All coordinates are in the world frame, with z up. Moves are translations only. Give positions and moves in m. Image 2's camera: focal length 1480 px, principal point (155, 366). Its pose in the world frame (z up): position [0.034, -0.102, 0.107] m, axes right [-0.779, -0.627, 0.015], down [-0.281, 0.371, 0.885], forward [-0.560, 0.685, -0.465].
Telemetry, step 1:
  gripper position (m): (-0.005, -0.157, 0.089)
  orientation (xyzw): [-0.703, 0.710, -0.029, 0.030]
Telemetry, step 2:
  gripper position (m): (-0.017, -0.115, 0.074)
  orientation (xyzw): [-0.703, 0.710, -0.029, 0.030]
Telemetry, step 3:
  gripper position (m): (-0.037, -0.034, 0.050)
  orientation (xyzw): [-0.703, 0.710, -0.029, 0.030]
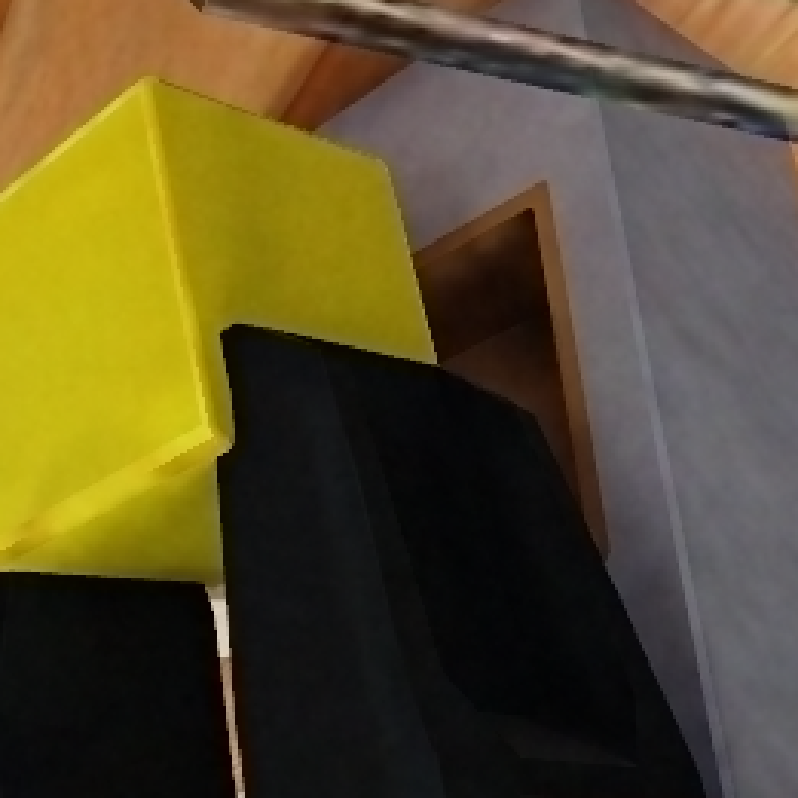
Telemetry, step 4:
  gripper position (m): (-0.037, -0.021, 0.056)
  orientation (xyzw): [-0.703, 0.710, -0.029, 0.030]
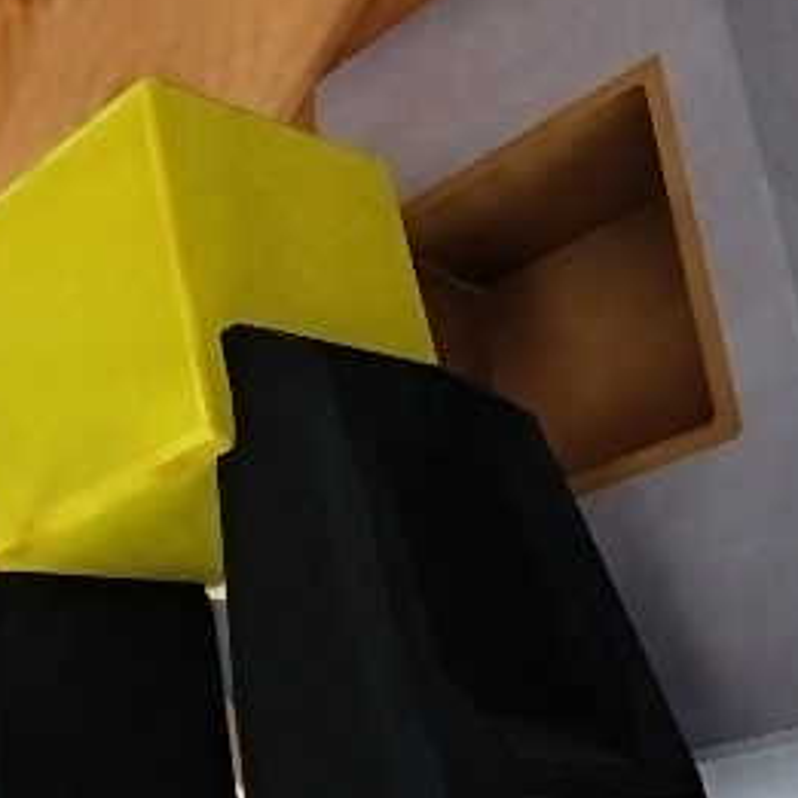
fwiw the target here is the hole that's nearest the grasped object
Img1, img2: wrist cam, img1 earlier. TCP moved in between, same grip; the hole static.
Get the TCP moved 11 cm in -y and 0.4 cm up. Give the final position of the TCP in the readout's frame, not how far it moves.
(-0.037, -0.131, 0.060)
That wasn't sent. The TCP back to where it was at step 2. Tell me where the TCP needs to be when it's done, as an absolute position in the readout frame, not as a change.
(-0.017, -0.115, 0.074)
